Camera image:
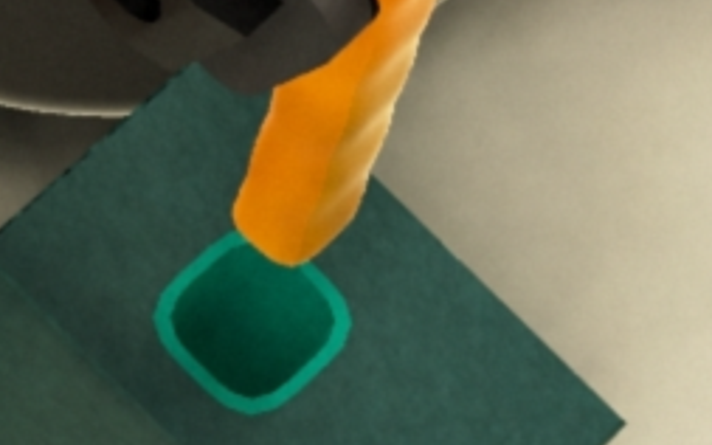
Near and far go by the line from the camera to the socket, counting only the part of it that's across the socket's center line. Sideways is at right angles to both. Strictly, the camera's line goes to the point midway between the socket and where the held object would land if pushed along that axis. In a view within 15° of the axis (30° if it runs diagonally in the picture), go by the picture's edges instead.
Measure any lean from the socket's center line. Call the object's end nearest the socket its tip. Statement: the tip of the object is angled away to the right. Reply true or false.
true

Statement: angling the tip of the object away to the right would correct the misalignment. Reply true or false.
false

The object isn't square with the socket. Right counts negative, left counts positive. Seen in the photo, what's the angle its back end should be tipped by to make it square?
-9.0°

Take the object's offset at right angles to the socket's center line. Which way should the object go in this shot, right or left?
It should go right.

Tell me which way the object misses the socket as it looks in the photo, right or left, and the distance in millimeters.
Left, 2.9 millimeters
